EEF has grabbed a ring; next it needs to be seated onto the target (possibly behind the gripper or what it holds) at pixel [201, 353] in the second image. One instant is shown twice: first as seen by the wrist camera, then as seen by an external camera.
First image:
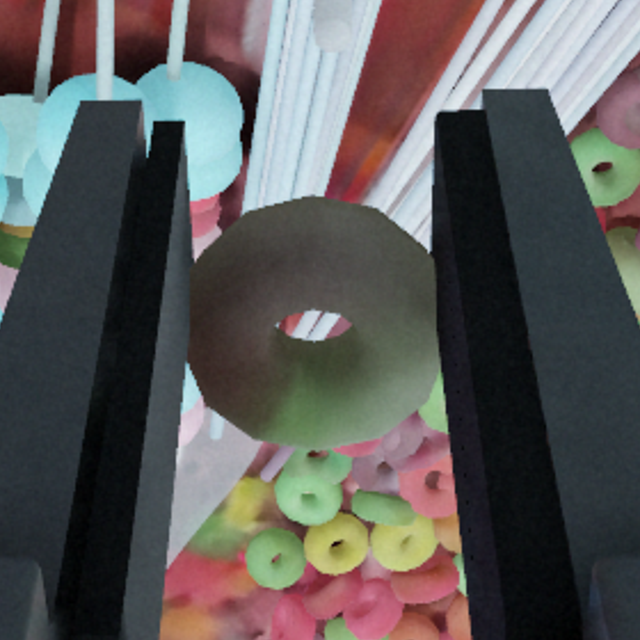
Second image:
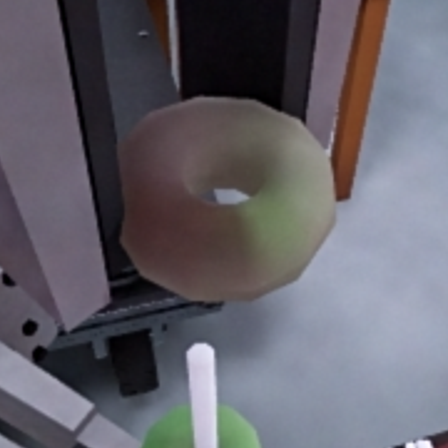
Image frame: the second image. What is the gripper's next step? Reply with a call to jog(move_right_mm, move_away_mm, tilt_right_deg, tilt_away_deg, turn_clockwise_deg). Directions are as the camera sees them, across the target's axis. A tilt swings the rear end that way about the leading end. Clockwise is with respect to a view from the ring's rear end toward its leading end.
jog(-2.2, 4.8, -1, 0, 0)
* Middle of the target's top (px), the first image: (333,36)
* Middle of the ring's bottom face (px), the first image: (313,292)
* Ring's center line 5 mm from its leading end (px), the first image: (314,336)
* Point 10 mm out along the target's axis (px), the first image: (334,94)
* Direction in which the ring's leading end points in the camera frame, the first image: [0.07, -0.58, 0.81]
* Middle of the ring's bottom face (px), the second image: (222,226)
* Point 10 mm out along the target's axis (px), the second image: (199,305)
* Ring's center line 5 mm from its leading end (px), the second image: (223,186)
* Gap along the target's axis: 29 mm
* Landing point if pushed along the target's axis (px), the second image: (221,389)
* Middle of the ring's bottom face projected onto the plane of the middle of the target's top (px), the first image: (314,92)

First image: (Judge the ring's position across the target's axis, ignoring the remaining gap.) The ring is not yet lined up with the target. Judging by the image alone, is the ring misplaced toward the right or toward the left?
Toward the left

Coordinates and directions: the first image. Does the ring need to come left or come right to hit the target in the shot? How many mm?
Right, 2 mm

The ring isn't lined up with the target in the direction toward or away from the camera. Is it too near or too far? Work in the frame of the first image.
Too far

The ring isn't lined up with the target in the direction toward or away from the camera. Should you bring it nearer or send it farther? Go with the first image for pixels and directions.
Nearer
